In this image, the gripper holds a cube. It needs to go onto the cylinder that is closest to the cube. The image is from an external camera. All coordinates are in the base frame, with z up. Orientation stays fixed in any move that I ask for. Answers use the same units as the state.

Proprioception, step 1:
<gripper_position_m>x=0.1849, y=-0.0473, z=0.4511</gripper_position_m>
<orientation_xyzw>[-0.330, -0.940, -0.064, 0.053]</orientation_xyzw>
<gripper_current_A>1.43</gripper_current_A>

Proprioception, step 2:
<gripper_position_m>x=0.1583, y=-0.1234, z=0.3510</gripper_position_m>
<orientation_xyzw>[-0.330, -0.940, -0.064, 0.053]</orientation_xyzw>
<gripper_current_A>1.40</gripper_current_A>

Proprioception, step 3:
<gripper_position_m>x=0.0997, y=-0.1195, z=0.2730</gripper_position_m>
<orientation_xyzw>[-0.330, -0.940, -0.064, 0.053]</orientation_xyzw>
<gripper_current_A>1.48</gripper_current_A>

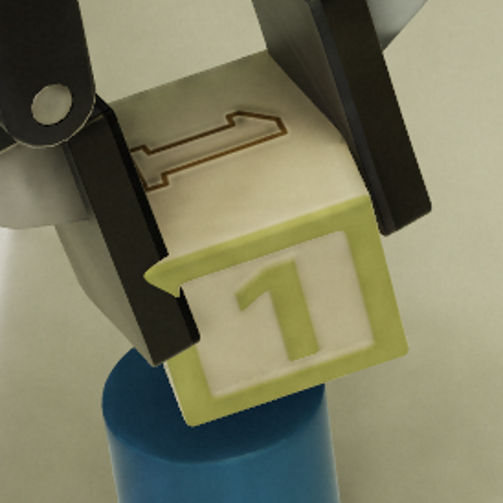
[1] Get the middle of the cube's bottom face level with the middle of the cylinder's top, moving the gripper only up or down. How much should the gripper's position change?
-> x=0.0000, y=0.0000, z=-0.0103
